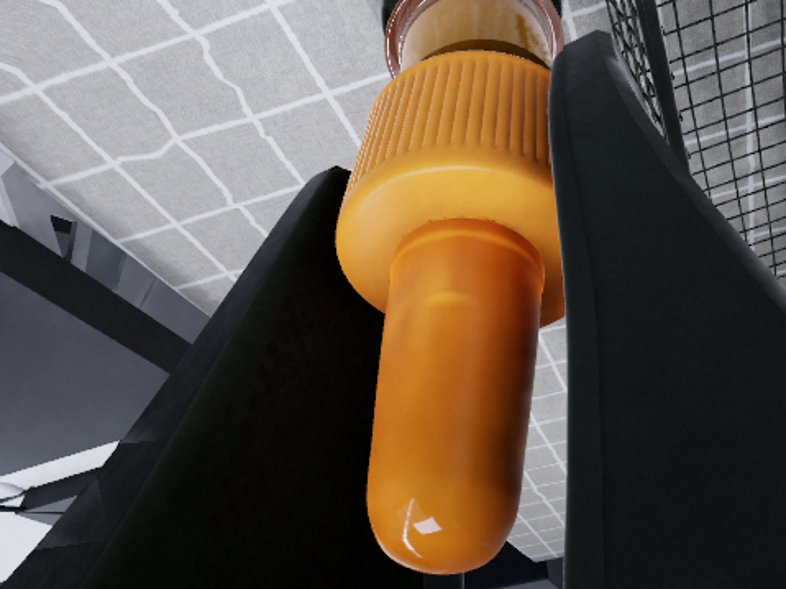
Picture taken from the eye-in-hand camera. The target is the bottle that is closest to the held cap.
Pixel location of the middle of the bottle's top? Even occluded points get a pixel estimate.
[480, 114]
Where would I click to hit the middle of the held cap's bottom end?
[481, 151]
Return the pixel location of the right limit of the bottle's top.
[564, 107]
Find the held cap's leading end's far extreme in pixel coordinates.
[487, 230]
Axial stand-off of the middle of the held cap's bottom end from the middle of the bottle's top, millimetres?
8.2 mm
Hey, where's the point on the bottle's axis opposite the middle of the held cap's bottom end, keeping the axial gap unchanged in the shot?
[483, 148]
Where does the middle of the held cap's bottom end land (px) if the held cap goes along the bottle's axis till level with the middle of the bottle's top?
[478, 116]
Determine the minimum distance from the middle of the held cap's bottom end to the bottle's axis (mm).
0.6 mm
